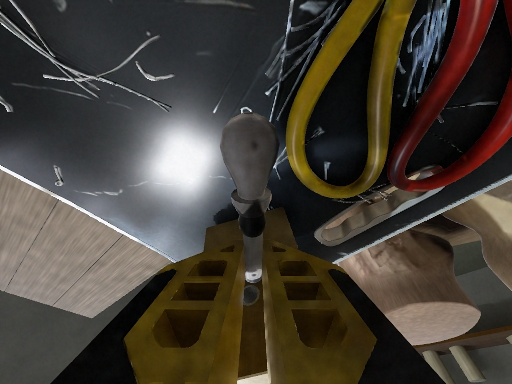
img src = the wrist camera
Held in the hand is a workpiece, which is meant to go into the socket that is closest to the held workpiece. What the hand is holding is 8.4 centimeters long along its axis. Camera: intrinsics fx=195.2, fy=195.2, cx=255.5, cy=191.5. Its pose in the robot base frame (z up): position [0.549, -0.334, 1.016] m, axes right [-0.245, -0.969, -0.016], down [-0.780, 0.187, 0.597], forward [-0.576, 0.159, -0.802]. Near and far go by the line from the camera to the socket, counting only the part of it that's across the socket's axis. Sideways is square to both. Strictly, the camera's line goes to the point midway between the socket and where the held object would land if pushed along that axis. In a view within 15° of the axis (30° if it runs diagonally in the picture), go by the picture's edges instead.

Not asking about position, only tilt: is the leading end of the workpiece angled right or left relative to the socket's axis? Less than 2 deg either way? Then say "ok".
Left
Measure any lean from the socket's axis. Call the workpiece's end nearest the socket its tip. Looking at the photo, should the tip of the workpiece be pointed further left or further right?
It should be pointed further right.
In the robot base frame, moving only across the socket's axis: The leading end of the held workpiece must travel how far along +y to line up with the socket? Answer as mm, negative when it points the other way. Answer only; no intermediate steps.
+5.8
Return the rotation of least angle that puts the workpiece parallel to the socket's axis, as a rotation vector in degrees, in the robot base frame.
[0, 0, 15]
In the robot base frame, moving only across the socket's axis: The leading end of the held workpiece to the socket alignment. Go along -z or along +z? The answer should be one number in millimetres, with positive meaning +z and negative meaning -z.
+2.0
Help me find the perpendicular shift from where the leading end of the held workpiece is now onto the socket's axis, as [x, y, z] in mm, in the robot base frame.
[-0.1, 5.8, 2.0]
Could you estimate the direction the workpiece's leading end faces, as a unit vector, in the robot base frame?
[-0.97, 0.24, 0.00]
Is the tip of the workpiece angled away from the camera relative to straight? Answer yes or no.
yes
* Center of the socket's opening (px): (249, 294)
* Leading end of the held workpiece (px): (254, 279)
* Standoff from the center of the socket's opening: 11.6 mm
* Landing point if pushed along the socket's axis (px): (259, 290)
